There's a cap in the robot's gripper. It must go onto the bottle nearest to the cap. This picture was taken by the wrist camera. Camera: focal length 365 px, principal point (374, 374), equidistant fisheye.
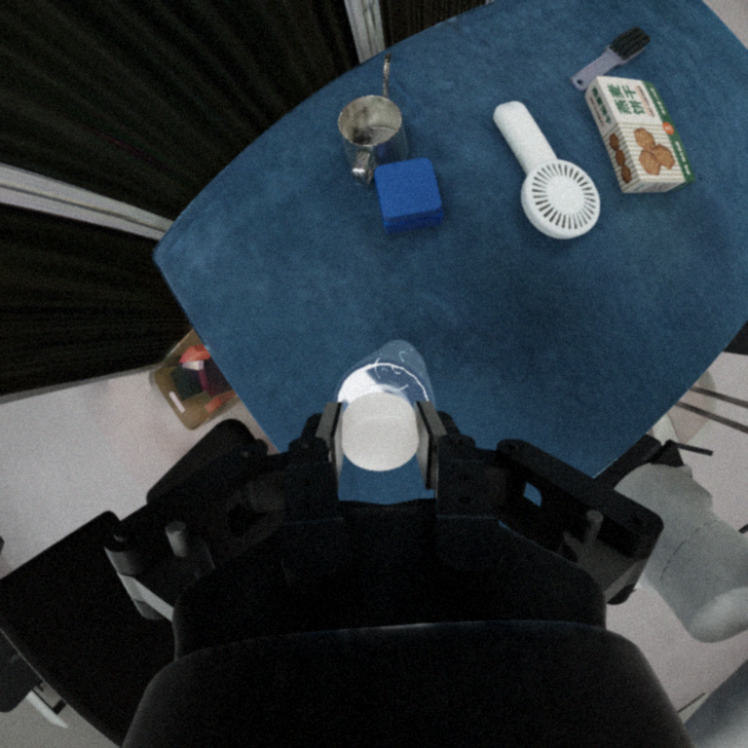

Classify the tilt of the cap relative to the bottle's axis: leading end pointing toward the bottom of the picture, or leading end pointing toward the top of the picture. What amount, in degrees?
up, 24.0°

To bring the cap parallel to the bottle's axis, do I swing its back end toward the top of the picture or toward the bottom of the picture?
up

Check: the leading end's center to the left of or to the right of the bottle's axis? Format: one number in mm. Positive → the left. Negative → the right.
-1.8

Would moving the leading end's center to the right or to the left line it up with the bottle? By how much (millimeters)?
left, 1.8 mm

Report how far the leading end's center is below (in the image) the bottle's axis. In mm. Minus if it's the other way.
-4.6

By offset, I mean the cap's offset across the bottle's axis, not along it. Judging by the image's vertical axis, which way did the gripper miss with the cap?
Up

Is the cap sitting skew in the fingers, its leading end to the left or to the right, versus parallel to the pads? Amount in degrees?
left, 0.8°

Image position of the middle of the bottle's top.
(381, 414)

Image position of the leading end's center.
(379, 422)

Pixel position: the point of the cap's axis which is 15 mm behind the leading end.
(380, 446)

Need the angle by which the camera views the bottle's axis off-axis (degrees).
15.3°

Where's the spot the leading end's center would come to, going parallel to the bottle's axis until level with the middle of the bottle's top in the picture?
(385, 405)

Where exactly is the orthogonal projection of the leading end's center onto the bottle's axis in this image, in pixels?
(374, 432)

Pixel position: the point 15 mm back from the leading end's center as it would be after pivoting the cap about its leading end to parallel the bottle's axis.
(375, 432)
